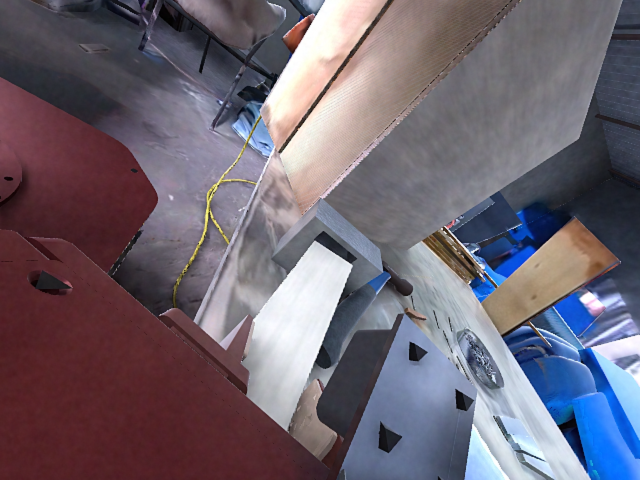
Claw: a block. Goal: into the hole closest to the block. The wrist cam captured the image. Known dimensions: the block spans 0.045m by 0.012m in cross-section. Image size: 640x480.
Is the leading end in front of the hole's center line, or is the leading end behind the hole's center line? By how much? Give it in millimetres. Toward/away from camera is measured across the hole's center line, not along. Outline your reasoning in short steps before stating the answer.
Leading end at [331, 256], hole at [335, 249]
Gap along the axis ≈ 9.5 mm
Pushed straight in, it lands at [332, 250]
Its miss has a component of 2.2 px away from the viewer
Scale that way ≈ 0.77 px/mm
Offset = 2.2 / 0.77 = 2.9 mm
So: 2.9 mm behind
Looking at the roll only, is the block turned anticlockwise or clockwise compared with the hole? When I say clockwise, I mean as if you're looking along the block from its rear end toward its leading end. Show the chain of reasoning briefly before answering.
Across its leading end, its midline runs from [312, 244] to [350, 268]
Matched to the hole, that would run from [315, 240] to [346, 272]
So it's rolled about 15° anticlockwise
So: anticlockwise
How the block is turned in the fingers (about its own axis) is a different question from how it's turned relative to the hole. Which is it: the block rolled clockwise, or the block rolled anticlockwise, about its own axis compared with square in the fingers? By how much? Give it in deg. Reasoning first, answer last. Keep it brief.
Across its leading end, its midline runs from [312, 244] to [350, 268]
Square in the fingers, that would run from [315, 240] to [346, 272]
So it's rolled about 16° anticlockwise
So: 16° anticlockwise
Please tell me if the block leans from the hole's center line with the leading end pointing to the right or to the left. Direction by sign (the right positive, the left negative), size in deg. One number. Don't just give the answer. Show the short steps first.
Leading end at [331, 256]
50 mm back along its center line: [313, 288]
If it were straight, that would be at [325, 294]
The difference has a component of 13.5 px to the left
At about 1.22 px/mm, that's 13.5 / 1.22 = 11.1 mm
Its rear end leans asin(11.1 / 50) = 13° that way, so its leading end points to the right
So: 13
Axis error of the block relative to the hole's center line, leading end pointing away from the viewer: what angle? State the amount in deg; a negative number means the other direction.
4
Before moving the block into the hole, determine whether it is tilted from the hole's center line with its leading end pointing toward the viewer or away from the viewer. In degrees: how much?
4° away
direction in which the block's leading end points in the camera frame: [0.34, -0.46, 0.82]
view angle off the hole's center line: 37°
